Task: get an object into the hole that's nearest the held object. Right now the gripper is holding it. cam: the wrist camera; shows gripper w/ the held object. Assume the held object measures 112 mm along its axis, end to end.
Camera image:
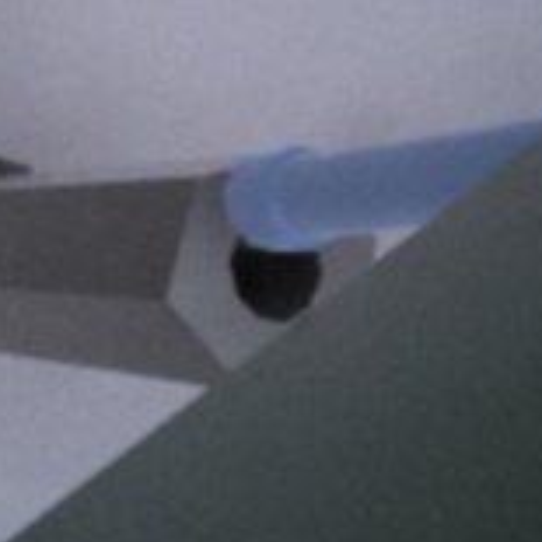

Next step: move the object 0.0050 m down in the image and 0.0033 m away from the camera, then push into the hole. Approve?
Not yet. Swing the object's back end 5 degrees away from the camera, pivoting on its leading end. Then make that move, and slide it straight in.
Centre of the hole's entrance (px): [275, 269]
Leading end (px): [263, 202]
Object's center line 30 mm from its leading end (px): [463, 178]
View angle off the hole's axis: 29 degrees
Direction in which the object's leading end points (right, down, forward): [-0.36, 0.07, 0.93]
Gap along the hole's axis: 0.0042 m
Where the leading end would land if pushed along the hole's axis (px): [237, 203]
